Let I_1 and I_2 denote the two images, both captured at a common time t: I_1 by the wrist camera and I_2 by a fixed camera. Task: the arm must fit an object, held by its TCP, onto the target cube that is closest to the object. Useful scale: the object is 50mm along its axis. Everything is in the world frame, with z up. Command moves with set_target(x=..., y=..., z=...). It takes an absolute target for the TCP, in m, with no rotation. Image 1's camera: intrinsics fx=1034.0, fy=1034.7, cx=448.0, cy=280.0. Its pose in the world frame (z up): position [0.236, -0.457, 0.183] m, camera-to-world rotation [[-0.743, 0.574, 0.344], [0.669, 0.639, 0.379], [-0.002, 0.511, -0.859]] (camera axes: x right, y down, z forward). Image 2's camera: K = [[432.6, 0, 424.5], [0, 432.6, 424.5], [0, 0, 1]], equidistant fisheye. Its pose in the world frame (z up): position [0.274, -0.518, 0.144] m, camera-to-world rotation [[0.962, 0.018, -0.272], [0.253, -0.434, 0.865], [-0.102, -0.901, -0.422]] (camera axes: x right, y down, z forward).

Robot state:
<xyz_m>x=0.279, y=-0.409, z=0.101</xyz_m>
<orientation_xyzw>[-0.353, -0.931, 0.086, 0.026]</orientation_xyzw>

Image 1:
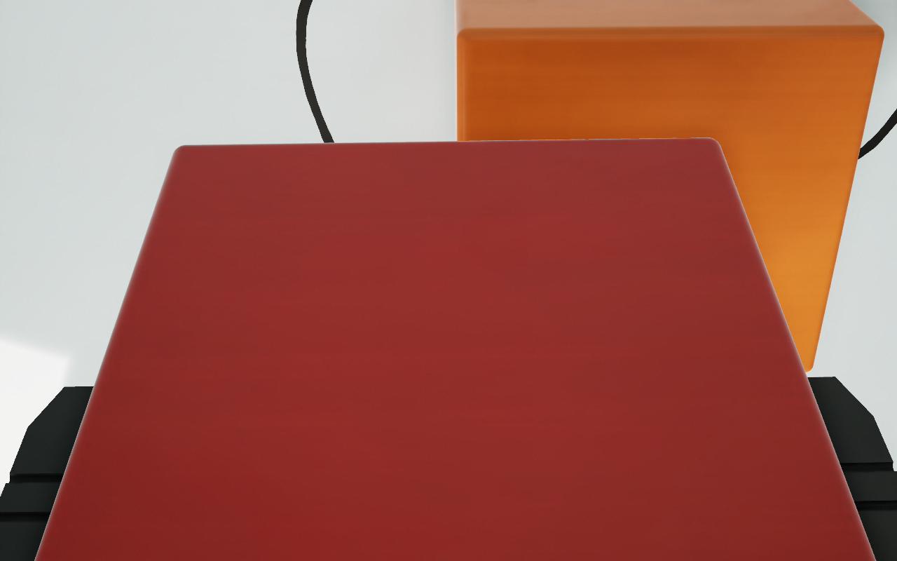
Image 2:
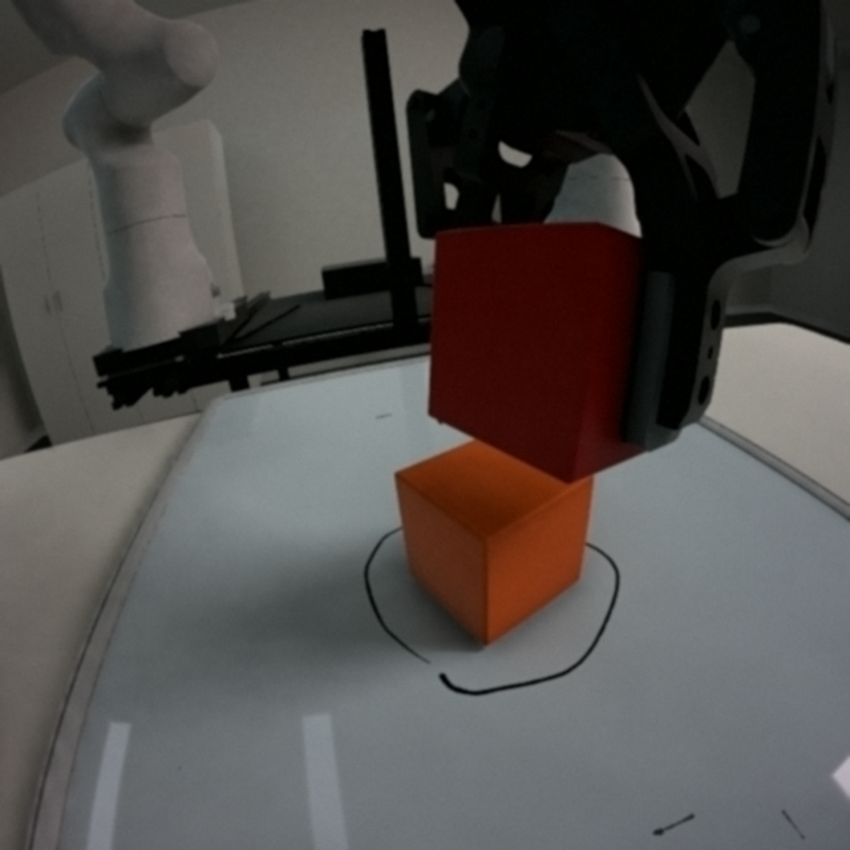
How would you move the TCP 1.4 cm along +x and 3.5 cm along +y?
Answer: set_target(x=0.293, y=-0.374, z=0.101)
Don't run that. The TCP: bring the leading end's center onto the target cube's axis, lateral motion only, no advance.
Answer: set_target(x=0.260, y=-0.392, z=0.101)
